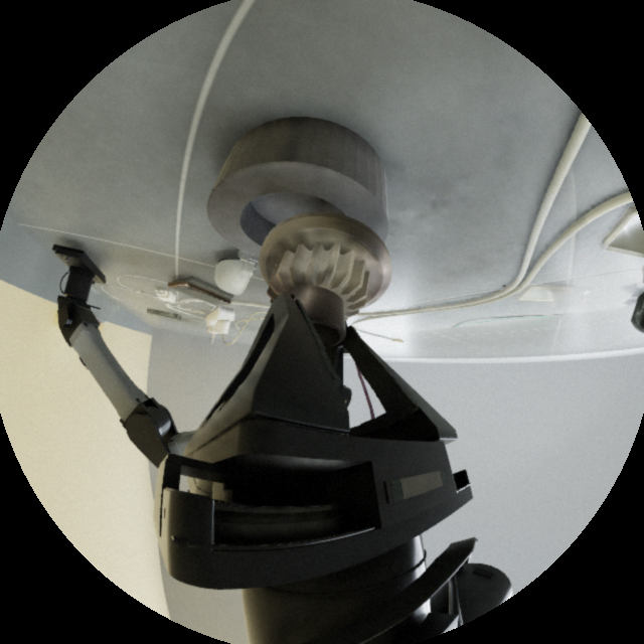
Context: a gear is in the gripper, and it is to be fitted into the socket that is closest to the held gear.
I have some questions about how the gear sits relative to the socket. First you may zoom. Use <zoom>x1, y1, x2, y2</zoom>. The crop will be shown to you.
<zoom>150, 80, 450, 380</zoom>
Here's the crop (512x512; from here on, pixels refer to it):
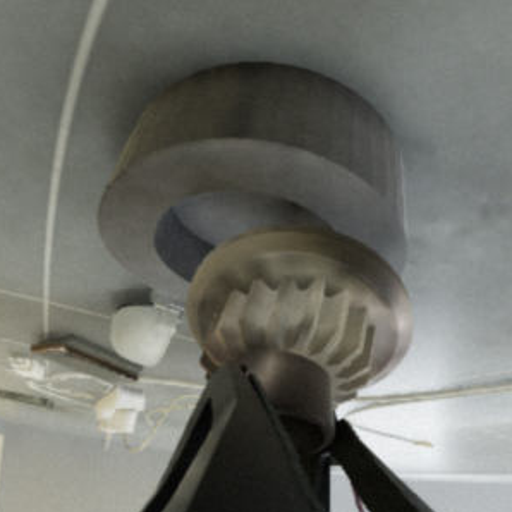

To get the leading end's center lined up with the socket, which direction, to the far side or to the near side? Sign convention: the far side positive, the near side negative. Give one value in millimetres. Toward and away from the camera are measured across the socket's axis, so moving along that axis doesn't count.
+16.5

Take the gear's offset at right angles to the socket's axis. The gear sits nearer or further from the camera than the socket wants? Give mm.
Nearer, 16.5 mm.

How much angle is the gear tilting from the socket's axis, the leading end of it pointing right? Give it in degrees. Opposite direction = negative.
+5

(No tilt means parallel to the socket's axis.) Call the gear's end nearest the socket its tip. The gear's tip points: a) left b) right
b

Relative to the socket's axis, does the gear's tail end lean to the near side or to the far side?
near side

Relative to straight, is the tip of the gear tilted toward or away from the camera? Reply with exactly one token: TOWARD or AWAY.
AWAY
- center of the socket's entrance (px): (248, 256)
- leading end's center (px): (298, 320)
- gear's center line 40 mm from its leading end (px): (280, 418)
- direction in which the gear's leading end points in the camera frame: [0.14, -0.85, 0.50]
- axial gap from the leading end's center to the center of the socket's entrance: 33.5 mm
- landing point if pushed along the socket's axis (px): (307, 242)
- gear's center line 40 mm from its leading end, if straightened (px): (286, 433)
